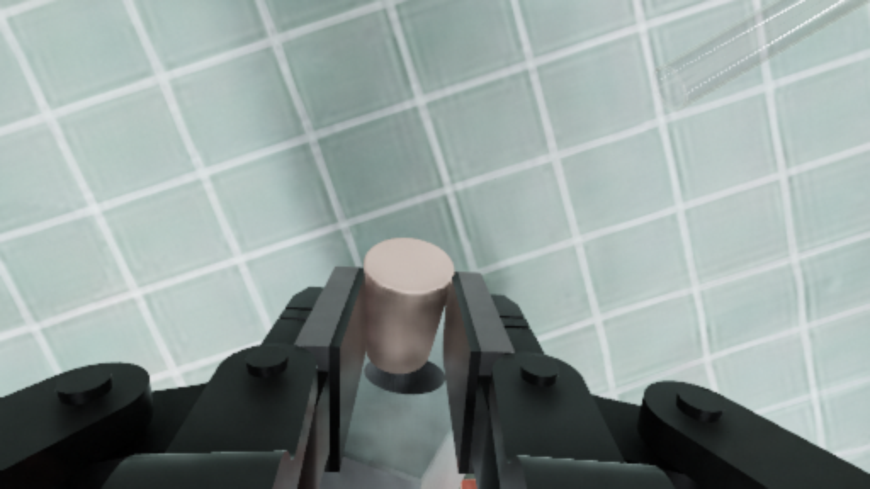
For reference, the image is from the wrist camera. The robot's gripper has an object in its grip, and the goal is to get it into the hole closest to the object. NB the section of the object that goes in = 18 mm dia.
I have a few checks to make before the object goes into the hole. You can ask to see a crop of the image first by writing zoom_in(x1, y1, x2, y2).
zoom_in(240, 150, 560, 470)
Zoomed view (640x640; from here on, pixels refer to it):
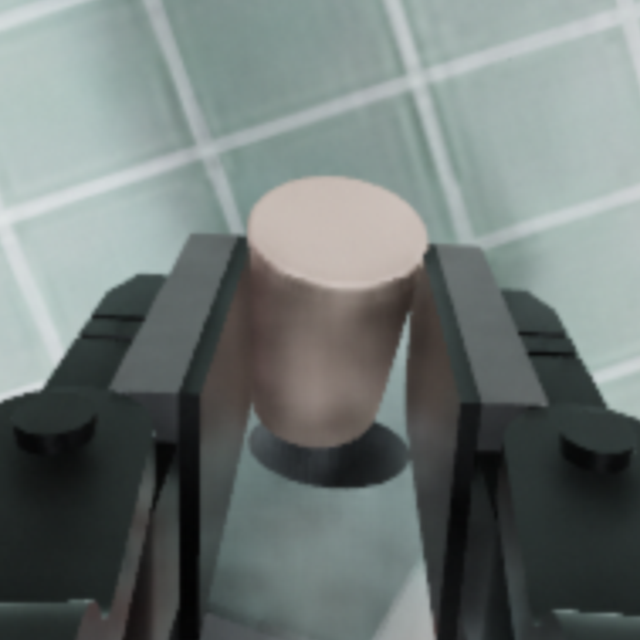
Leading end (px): (315,397)
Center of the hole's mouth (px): (329,445)
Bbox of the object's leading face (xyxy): [249, 349, 380, 451]
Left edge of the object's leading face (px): (250,389)
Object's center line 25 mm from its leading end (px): (337,240)
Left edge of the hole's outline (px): (248,436)

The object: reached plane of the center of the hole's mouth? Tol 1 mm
No
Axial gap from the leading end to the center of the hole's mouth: 9.8 mm
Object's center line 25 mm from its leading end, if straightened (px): (339,200)
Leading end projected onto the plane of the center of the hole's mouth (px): (306,470)

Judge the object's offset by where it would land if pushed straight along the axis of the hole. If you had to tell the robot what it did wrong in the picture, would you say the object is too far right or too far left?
I'd say it's too far left.

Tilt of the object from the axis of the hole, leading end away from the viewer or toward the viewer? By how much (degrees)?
Away, 23.9°

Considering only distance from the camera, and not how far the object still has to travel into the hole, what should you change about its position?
Move it farther from the camera

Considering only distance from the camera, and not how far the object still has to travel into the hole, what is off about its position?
It is too close to the camera
